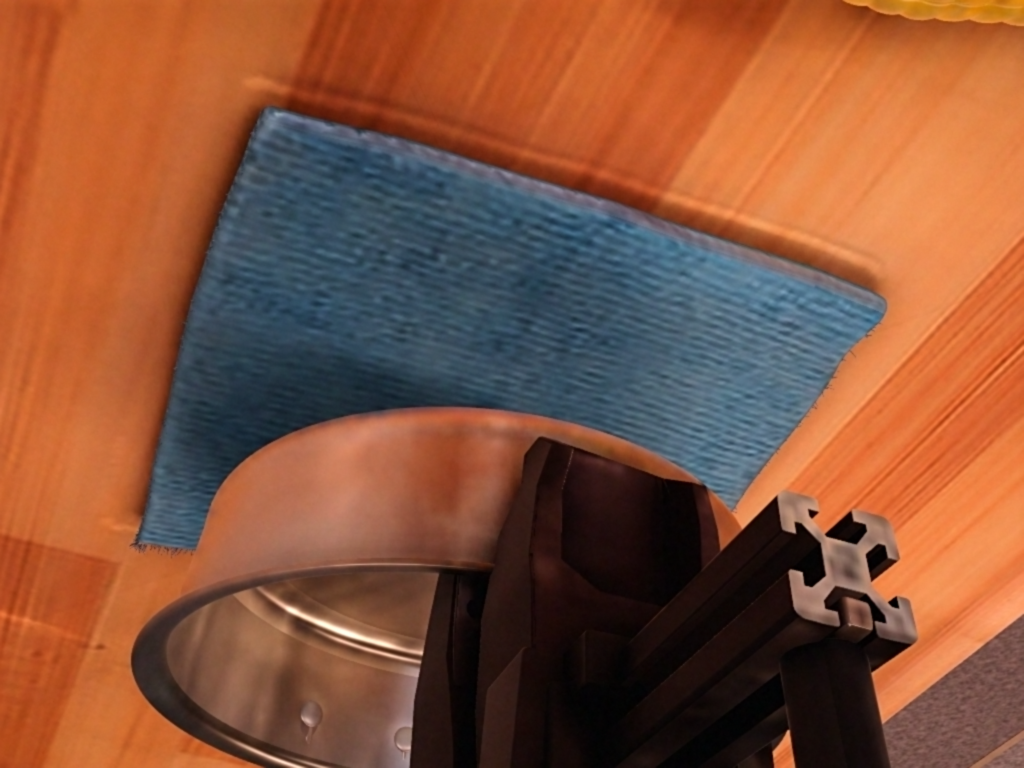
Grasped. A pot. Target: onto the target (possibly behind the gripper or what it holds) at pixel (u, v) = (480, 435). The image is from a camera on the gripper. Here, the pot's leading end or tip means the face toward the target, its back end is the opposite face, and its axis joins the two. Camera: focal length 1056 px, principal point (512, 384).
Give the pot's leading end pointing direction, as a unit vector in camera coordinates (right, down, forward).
[0.07, -0.79, 0.60]
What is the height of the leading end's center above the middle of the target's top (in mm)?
26.9 mm
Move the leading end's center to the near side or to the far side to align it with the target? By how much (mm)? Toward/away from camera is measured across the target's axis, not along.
near side, 1.1 mm
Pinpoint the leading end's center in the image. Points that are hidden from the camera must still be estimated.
(481, 550)
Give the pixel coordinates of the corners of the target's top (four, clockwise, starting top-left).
(230, 91), (899, 303), (636, 647), (132, 544)
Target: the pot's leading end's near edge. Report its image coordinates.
(473, 398)
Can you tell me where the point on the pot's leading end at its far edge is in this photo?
(486, 652)
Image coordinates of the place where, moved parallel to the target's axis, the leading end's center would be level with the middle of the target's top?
(480, 439)
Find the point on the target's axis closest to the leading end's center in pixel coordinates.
(481, 545)
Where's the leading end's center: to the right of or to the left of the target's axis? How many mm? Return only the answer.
left, 0.1 mm
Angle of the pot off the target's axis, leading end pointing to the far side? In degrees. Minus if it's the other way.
-11
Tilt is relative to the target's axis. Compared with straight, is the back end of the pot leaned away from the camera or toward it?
Away from the camera
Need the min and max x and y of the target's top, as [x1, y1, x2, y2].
[132, 91, 899, 647]
